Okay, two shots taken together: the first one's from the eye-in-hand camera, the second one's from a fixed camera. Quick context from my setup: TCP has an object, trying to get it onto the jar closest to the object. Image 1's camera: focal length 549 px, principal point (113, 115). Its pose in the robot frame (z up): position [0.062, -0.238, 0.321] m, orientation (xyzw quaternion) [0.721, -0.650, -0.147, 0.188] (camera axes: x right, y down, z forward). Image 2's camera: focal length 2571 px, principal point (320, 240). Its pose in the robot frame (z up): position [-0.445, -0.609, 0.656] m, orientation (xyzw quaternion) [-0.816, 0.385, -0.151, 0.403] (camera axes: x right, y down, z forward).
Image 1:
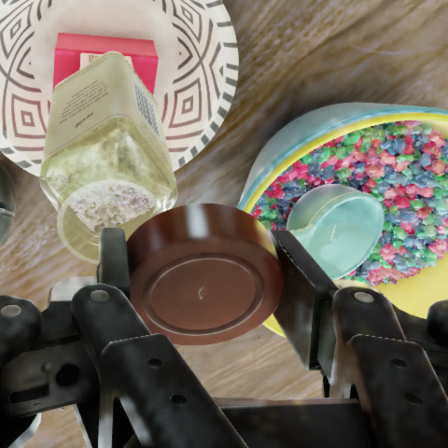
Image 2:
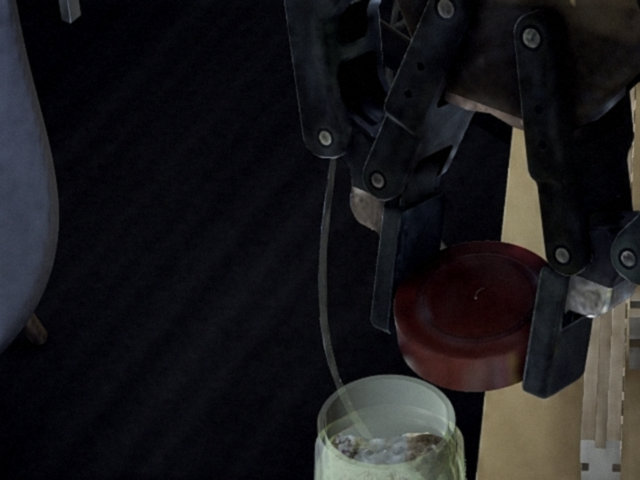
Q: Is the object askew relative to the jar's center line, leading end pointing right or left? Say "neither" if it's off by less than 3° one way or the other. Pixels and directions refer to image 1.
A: neither

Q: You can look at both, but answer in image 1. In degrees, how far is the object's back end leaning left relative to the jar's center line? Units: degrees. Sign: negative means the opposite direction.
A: 1

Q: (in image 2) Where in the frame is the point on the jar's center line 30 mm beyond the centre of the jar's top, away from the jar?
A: (381, 340)

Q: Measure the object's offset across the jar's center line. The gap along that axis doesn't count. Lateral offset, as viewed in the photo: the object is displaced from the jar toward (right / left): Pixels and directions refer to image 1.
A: Right

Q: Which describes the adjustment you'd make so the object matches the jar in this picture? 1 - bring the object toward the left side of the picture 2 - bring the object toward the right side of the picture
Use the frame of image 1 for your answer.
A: 1

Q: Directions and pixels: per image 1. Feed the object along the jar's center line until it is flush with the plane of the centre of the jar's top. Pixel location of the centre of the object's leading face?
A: (179, 192)

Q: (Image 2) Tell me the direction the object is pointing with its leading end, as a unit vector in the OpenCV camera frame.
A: [0.12, 0.72, 0.68]

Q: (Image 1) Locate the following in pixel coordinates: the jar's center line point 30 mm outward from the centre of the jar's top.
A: (113, 287)

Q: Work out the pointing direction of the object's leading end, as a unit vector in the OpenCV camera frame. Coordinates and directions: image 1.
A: [-0.03, -0.54, 0.84]

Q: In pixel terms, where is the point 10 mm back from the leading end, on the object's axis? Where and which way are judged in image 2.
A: (478, 304)

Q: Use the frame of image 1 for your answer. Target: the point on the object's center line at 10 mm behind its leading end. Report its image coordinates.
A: (201, 289)

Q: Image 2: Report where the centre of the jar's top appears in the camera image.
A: (386, 421)

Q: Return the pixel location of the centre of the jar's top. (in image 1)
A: (111, 224)

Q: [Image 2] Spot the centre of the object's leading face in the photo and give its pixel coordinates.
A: (481, 330)

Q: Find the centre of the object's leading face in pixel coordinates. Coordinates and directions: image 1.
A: (196, 261)

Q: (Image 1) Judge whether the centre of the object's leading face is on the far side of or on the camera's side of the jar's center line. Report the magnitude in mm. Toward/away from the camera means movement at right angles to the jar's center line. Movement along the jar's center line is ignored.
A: camera's side, 9.9 mm

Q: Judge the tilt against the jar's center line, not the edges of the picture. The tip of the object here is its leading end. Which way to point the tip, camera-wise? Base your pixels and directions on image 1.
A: Away from the camera.

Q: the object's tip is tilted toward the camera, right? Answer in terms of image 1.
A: yes

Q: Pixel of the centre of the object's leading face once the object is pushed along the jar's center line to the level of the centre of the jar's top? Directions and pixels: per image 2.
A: (484, 423)

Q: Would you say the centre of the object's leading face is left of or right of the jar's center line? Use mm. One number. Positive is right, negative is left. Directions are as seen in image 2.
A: 27.1

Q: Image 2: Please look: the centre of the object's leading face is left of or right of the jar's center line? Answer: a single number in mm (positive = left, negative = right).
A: -27.1

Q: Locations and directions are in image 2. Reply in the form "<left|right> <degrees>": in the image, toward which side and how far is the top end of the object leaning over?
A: left 3

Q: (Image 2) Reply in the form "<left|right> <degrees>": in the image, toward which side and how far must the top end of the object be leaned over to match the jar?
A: right 3
